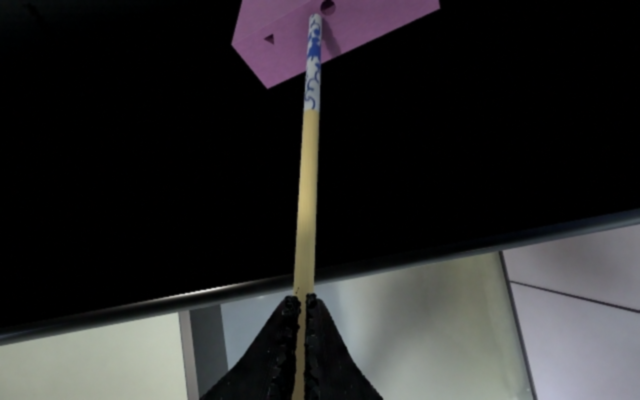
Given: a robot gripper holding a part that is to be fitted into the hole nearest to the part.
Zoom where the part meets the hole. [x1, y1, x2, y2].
[280, 0, 380, 100]
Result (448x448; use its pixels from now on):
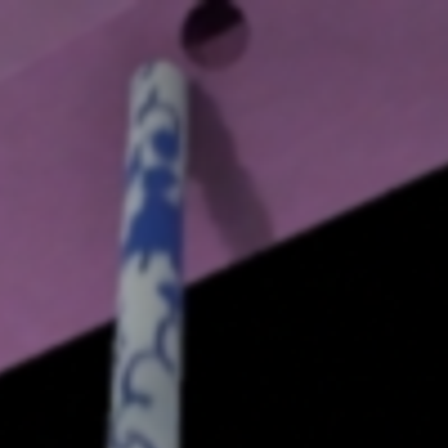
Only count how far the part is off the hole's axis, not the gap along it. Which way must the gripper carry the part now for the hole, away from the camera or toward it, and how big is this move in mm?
Toward the camera, 2.6 mm.
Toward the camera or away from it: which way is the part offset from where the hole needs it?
Away
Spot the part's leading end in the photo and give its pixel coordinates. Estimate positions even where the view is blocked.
(159, 86)
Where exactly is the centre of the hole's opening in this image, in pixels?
(215, 35)
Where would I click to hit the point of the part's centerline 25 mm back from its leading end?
(154, 207)
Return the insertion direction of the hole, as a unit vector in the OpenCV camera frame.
[0.00, -0.86, 0.52]
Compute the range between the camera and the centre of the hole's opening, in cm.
21.0 cm
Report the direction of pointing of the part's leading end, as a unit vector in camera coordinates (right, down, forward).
[0.02, -0.86, 0.50]
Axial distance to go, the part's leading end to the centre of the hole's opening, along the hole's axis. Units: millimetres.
6.8 mm
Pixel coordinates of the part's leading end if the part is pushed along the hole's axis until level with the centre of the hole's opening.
(160, 57)
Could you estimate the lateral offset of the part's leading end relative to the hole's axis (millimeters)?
7.5
